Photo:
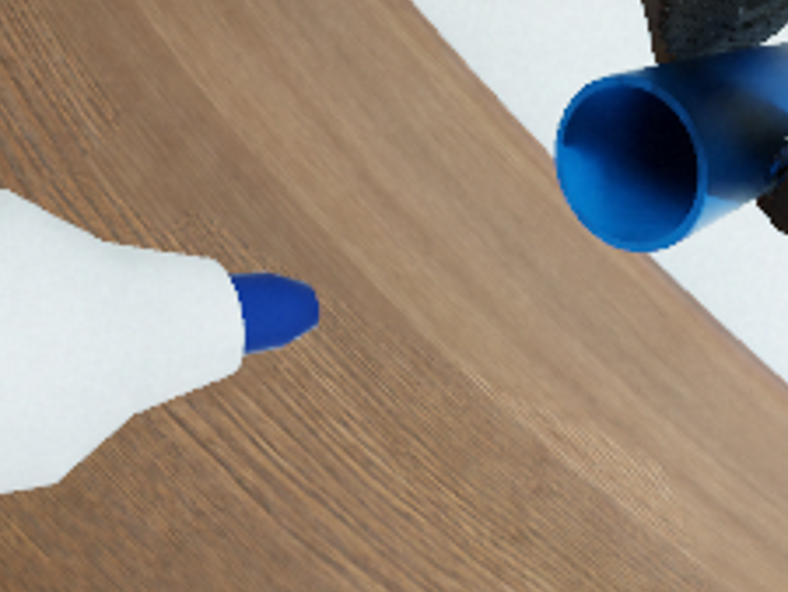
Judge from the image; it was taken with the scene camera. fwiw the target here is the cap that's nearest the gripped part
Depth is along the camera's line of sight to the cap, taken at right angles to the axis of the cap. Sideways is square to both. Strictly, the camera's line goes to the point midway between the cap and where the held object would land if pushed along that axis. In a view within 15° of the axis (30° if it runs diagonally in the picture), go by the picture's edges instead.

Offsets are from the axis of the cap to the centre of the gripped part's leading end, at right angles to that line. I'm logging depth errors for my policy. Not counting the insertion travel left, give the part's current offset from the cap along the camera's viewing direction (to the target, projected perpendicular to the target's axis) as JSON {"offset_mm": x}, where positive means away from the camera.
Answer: {"offset_mm": -0.9}
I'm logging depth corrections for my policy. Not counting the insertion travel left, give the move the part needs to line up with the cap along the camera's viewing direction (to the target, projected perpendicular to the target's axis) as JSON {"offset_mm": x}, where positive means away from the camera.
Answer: {"offset_mm": 0.9}
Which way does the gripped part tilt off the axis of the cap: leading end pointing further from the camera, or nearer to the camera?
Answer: nearer
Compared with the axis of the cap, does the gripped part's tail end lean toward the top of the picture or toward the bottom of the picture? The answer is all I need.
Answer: up
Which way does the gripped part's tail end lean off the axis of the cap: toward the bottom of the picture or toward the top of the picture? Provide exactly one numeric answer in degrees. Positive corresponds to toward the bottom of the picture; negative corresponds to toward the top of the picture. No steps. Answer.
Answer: -10.1
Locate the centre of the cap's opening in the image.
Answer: [627, 165]
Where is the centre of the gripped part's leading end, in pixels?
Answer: [316, 304]
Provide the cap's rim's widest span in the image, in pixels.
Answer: 162
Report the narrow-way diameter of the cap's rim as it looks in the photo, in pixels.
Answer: 131
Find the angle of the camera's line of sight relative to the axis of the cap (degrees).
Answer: 33.8
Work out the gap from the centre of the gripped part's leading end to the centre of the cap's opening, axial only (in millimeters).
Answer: 35.8
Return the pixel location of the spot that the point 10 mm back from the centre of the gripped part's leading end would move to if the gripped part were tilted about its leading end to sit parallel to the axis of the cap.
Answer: [171, 358]
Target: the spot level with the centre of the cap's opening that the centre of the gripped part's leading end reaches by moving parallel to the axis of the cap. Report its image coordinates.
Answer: [642, 177]
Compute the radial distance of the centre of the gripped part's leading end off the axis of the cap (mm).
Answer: 1.7
